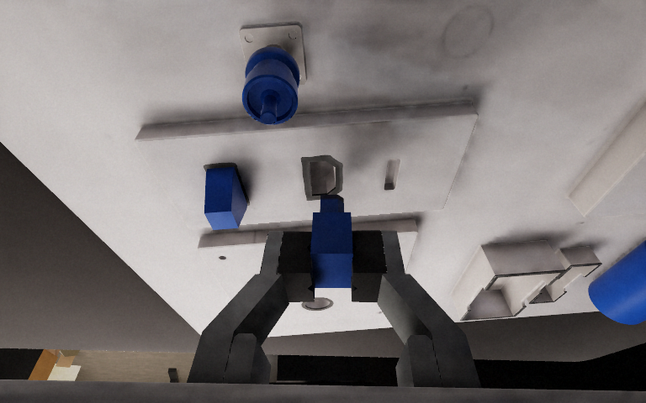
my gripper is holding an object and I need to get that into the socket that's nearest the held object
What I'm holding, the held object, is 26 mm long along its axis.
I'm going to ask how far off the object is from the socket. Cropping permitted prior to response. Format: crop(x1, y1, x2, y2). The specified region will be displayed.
crop(250, 120, 440, 310)
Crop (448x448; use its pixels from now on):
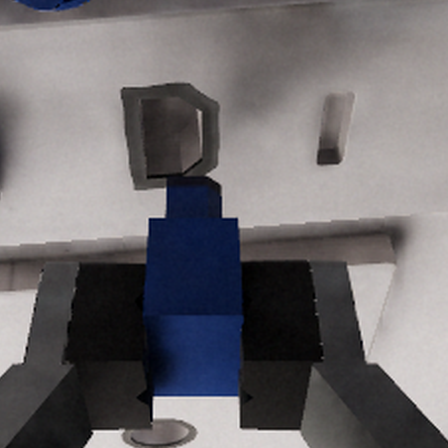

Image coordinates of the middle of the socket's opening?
[172, 140]

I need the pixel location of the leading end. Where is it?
[195, 212]

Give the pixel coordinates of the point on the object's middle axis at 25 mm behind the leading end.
[194, 353]

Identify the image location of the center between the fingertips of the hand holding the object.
[195, 280]

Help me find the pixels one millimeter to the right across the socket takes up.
6.0

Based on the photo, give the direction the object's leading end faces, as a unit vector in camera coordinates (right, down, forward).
[0.03, -0.73, 0.68]

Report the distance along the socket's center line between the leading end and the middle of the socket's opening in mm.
13.5 mm

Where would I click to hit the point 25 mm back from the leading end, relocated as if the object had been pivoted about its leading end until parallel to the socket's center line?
[210, 354]

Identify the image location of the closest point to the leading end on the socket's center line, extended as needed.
[177, 200]

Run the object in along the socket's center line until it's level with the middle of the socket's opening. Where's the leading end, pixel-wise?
[188, 151]

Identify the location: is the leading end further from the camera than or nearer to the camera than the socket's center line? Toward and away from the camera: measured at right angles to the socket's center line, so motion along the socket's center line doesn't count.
further

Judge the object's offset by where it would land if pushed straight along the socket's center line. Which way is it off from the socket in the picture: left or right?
Right

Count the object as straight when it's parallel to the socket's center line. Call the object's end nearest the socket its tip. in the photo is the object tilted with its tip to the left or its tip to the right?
right

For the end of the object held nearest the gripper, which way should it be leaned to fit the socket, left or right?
right
